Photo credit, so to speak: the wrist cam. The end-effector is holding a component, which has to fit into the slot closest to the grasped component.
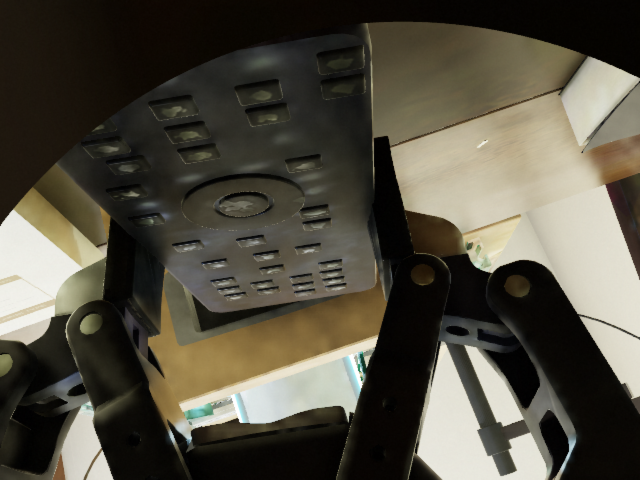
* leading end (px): (290, 273)
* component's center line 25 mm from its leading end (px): (280, 249)
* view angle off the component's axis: 19.3°
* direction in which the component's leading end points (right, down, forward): [0.09, 0.35, 0.93]
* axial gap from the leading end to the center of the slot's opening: 10.0 mm
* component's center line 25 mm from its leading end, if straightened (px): (284, 249)

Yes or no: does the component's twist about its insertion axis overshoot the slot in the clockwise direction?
Yes

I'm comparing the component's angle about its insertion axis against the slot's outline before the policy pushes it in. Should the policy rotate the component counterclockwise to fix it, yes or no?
Yes.

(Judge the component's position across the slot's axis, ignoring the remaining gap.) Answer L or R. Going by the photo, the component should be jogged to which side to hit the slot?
L

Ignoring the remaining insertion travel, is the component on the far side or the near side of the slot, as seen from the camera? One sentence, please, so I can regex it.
It is on the near side.

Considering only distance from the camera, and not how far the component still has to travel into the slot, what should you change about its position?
Move it farther from the camera

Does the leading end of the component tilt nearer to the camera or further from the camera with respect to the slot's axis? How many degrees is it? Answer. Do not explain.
nearer, 1.2°

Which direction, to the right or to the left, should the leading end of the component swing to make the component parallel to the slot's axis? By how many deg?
left, 2.8°

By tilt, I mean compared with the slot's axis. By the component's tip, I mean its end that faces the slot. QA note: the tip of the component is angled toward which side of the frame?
Right
